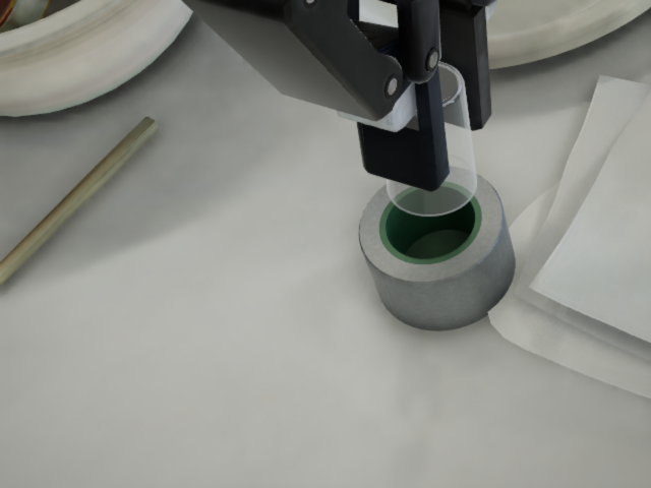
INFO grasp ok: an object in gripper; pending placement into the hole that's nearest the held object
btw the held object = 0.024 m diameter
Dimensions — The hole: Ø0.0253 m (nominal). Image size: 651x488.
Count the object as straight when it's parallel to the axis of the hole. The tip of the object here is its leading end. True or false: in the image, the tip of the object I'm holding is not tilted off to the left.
False
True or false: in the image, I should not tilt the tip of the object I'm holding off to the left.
True
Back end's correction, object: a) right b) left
b
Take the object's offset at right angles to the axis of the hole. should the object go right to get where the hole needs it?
no
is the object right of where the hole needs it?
yes
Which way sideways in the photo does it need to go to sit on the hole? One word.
left
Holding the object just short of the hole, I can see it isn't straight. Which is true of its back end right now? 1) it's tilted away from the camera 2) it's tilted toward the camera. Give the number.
1
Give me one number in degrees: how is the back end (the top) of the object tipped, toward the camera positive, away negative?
-7°
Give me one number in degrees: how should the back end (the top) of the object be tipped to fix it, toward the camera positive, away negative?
+7°
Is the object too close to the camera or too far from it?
Too close
